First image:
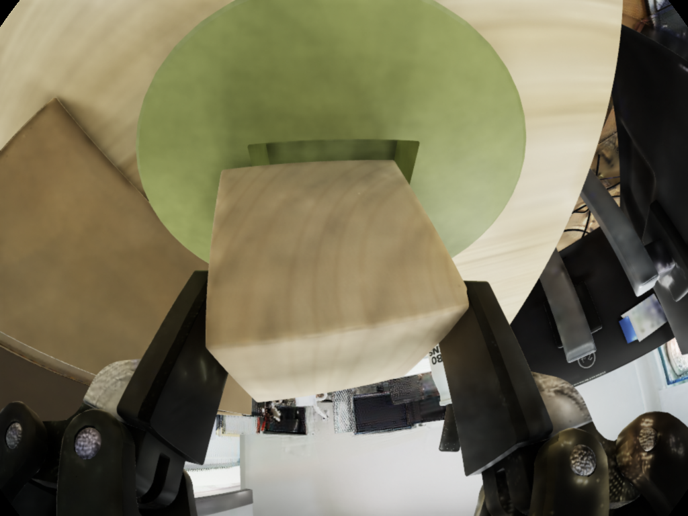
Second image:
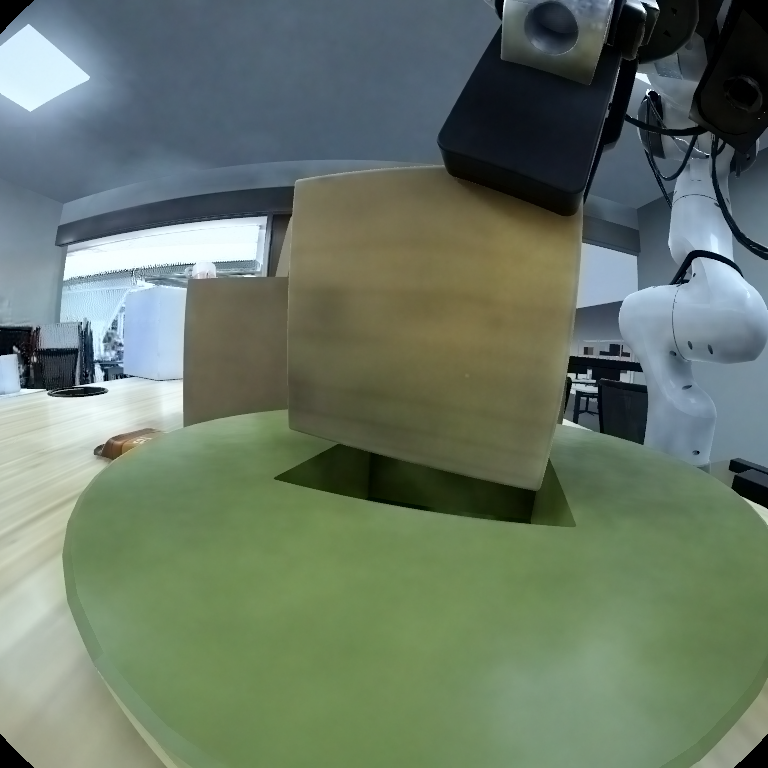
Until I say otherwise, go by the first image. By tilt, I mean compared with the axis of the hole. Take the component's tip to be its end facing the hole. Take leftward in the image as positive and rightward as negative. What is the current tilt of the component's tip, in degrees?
9.0°

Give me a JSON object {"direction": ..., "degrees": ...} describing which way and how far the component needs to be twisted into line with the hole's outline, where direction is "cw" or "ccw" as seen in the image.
{"direction": "ccw", "degrees": 5.3}

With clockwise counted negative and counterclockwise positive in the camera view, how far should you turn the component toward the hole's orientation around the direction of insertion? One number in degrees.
+5.3°

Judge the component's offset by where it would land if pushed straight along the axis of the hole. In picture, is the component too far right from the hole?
No

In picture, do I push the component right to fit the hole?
Yes

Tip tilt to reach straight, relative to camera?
4.1° toward the camera.

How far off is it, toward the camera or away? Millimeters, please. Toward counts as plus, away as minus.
-3 mm

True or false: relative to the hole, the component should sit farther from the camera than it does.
False
